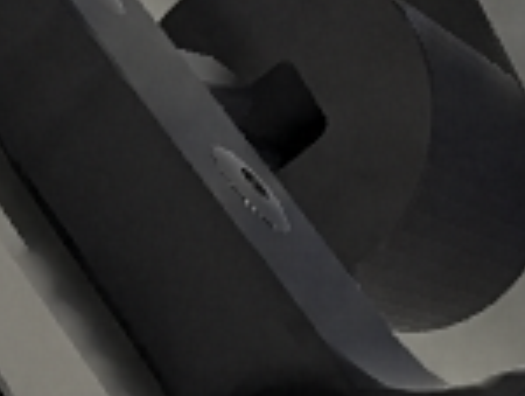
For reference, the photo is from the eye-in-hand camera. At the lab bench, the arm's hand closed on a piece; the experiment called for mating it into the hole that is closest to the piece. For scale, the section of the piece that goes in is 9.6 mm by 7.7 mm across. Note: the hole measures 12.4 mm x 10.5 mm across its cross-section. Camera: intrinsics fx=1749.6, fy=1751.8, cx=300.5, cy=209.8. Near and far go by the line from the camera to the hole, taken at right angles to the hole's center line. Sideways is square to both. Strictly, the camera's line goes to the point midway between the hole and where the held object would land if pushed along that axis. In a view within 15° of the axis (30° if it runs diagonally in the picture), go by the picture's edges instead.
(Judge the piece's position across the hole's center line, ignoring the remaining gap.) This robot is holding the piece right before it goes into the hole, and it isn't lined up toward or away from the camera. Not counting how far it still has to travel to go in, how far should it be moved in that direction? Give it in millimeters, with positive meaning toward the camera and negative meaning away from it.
+2 mm
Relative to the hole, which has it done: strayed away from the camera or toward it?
away
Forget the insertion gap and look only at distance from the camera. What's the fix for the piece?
Move it toward the camera.
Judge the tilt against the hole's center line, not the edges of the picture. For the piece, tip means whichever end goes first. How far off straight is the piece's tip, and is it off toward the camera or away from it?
15°, away from the camera
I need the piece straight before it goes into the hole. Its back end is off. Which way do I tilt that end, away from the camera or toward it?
Away from the camera.
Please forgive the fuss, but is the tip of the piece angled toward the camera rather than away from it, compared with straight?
No
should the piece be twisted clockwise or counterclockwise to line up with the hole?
clockwise
